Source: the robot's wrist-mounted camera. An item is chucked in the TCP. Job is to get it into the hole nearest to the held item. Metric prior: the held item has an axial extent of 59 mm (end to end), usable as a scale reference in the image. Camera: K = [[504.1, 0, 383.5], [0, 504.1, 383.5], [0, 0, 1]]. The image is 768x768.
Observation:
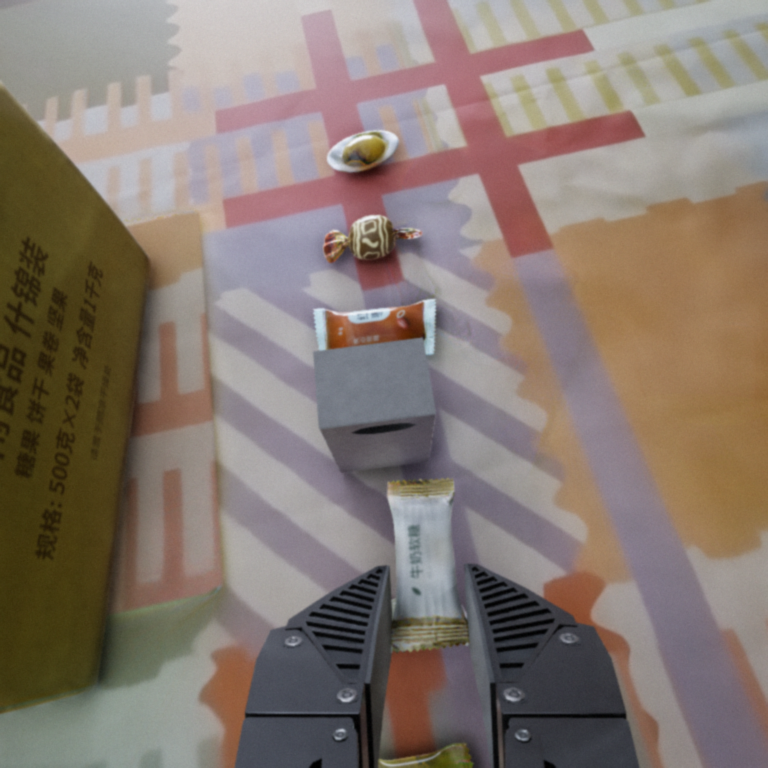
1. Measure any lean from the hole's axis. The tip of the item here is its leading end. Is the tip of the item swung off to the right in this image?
Yes.
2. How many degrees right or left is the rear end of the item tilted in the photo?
4.8° left.
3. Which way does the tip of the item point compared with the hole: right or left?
Right
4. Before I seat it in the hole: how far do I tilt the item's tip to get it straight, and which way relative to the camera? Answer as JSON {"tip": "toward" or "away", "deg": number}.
{"tip": "toward", "deg": 4.0}
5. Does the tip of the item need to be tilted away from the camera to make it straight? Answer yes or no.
no
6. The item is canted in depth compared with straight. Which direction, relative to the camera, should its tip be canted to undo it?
Toward the camera
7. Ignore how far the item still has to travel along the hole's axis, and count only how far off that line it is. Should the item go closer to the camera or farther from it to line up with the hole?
Closer
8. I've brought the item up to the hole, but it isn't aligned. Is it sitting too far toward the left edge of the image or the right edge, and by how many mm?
The right edge, 11 mm
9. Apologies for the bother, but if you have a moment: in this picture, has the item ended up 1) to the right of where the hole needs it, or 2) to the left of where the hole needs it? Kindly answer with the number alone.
1
